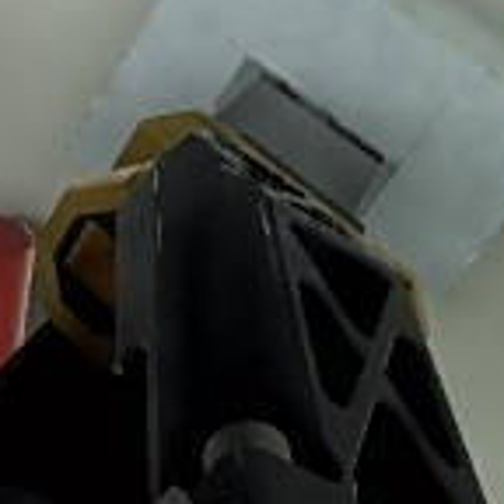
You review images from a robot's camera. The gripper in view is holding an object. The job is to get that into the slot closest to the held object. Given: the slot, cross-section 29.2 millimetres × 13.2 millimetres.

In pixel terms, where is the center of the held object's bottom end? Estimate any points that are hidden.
(289, 201)
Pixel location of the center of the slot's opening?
(299, 142)
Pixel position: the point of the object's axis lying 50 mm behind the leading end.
(136, 261)
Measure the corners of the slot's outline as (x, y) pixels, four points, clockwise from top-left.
(247, 57), (398, 165), (350, 228), (204, 121)
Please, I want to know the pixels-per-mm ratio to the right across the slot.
5.9
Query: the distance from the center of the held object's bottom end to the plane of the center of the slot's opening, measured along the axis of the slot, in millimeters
5.9 mm
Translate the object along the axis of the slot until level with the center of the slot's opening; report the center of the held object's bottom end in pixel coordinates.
(297, 189)
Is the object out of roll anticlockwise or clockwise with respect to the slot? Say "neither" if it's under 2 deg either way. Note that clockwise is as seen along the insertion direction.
anticlockwise
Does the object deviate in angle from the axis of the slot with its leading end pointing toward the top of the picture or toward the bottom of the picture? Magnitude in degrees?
down, 10 deg
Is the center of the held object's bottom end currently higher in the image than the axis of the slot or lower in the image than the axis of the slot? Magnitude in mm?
lower, 8.2 mm
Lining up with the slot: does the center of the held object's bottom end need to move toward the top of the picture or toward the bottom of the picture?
up
